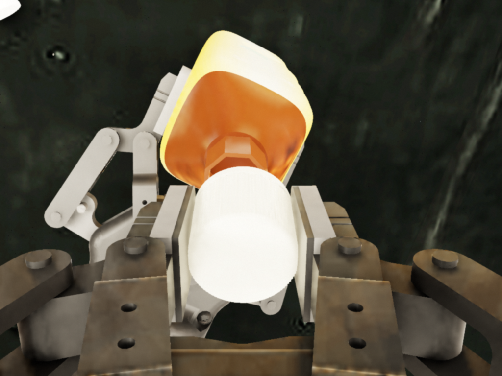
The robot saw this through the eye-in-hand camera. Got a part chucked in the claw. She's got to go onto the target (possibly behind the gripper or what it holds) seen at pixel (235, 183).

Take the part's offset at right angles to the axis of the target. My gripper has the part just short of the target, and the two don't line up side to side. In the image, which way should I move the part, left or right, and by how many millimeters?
Left, 2 mm

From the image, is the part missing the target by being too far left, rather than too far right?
No

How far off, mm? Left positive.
-2 mm

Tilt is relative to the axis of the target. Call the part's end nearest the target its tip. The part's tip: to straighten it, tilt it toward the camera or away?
Away, by 9°.

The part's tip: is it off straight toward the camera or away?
Toward, by 9°.

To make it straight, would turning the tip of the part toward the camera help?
No

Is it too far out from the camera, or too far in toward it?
Too far in toward the camera, 2 mm.

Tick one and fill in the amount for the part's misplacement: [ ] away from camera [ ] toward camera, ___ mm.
Toward camera, 2 mm
